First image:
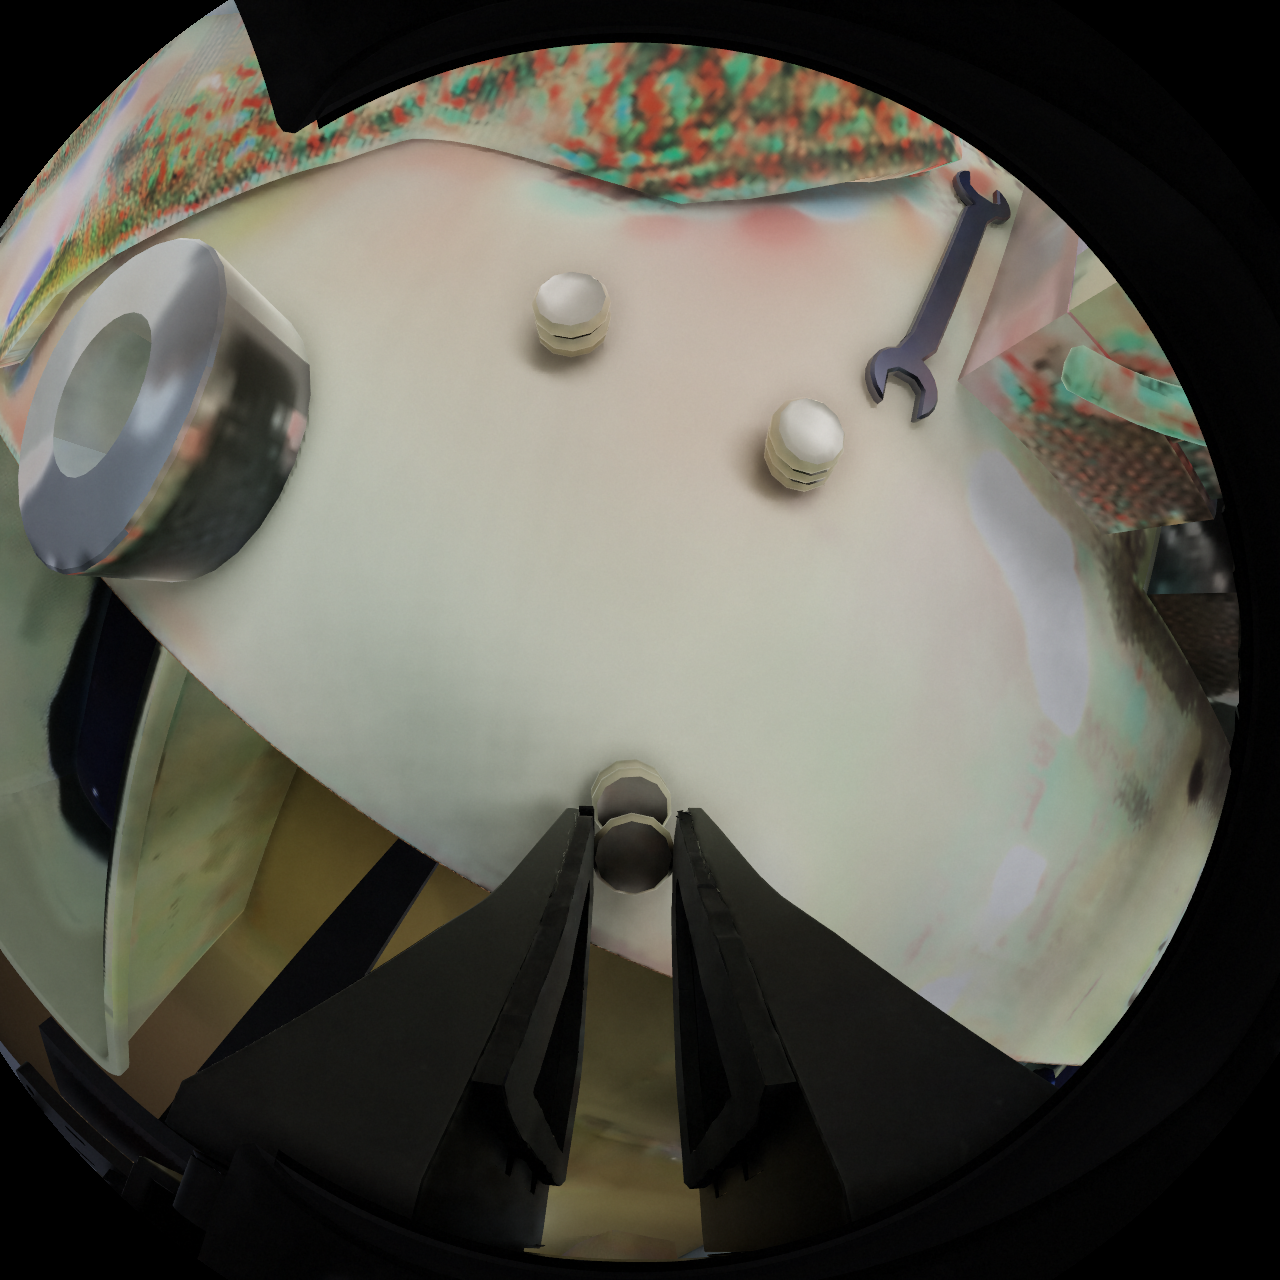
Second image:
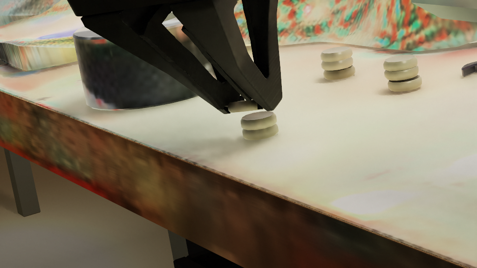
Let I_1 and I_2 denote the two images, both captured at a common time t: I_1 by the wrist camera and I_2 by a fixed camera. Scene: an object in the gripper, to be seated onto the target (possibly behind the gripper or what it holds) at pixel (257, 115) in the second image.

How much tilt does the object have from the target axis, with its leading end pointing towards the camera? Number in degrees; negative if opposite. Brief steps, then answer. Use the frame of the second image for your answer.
Leading end at (247, 110)
10 mm back along its center line: (244, 87)
If it were straight, that would be at (243, 88)
The difference has a component of 0.9 px farther from the camera
At about 0.48 px/mm, that's 0.9 / 0.48 = 1.9 mm
Its back end leans asin(1.9 / 10) = 11° that way, so its leading end points closer to the camera
So: 11
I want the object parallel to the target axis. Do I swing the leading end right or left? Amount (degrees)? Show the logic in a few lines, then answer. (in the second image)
Leading end at (247, 110)
10 mm back along its center line: (244, 87)
If it were straight, that would be at (243, 88)
The difference has a component of 1.4 px right
At about 2.31 px/mm, that's 1.4 / 2.31 = 0.6 mm
Its back end leans asin(0.6 / 10) = 3° that way, so its leading end points left
So: 3 degrees right
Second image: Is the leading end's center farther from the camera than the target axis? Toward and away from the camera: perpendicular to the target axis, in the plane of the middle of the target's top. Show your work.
The second image: leading end at (247, 110), target at (257, 115)
The first image: leading end at (633, 852), target at (632, 809)
Let g be the gap along the axis, d the offset away from the second image's camera, and s the offset to the right in the second image
s ≈ -4.1 mm
In the second image it looks 2.9 mm out along the axis: 0.97 g + 0.23 d = 2.9
In the first image it looks 8.4 mm out along the axis: 0.36 g - 0.85 d - 0.37 s = 8.4
Solving: g = 4.5 mm, d = -6.2 mm
So: No
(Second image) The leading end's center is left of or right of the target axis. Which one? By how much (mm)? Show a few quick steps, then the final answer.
Leading end at (247, 110), target at (257, 115)
Gap along the axis ≈ 4.4 mm
Pushed straight on, it lands at (249, 120)
Its miss has a component of 9.5 px left
Scale that way ≈ 2.29 px/mm
Offset = 9.5 / 2.29 = 4.1 mm
So: 4.1 mm left
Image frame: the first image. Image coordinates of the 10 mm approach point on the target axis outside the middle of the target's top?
(636, 829)
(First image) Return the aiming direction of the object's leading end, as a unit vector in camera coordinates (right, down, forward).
[-0.02, 0.16, 0.99]
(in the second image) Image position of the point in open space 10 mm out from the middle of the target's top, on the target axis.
(254, 93)
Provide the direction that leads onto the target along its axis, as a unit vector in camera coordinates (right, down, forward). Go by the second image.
[0.17, 0.96, 0.24]
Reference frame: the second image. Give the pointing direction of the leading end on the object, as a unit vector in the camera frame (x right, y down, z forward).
[0.11, 0.99, 0.04]
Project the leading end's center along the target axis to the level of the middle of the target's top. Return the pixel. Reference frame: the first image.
(631, 843)
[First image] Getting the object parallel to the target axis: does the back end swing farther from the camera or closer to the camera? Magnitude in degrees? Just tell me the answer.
12 degrees farther
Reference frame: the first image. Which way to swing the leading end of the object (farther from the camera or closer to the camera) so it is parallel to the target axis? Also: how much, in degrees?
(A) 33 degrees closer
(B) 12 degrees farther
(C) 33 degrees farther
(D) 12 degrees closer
D
